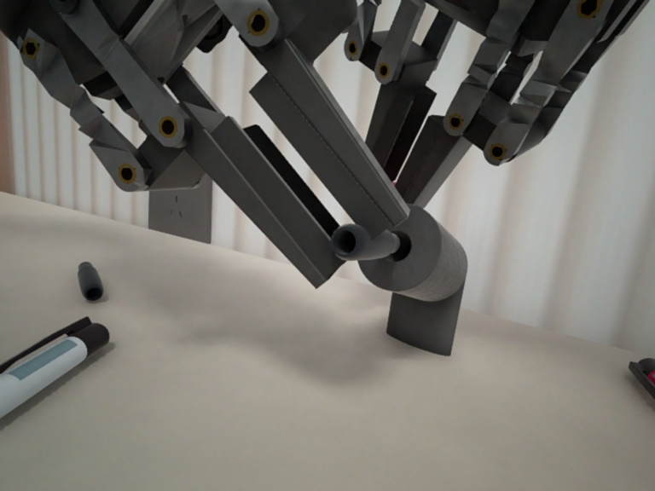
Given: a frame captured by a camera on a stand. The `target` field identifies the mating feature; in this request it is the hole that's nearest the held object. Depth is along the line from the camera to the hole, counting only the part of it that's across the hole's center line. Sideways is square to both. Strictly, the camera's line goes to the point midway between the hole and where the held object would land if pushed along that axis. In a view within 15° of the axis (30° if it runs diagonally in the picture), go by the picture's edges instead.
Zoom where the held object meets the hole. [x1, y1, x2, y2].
[320, 190, 430, 300]
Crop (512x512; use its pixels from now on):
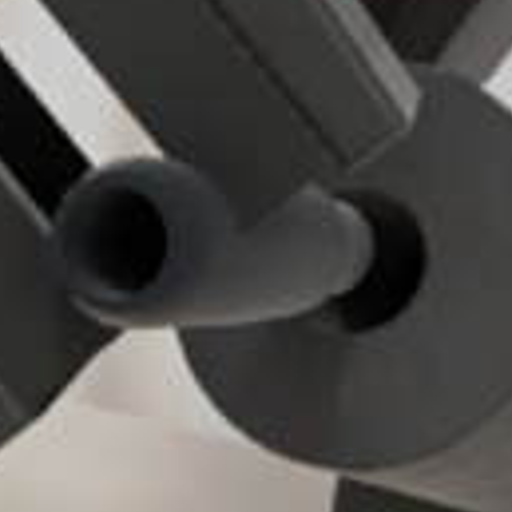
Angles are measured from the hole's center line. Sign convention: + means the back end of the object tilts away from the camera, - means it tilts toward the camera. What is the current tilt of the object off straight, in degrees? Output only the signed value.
-14
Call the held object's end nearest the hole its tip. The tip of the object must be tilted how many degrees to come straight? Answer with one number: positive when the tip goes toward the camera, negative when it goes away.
+14°
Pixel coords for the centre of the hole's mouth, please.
x=354, y=260
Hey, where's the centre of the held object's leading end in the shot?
x=325, y=247
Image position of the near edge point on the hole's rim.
x=416, y=295
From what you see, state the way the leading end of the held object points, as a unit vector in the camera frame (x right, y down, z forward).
[0.39, 0.00, 0.92]
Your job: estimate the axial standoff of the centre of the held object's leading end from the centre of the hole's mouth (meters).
0.0050
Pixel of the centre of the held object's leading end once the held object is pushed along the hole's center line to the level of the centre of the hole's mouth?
x=347, y=259
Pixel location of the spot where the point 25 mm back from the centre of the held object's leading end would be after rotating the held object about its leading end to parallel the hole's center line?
x=192, y=172
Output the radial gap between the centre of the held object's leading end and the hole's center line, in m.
0.0006
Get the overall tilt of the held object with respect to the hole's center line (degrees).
15
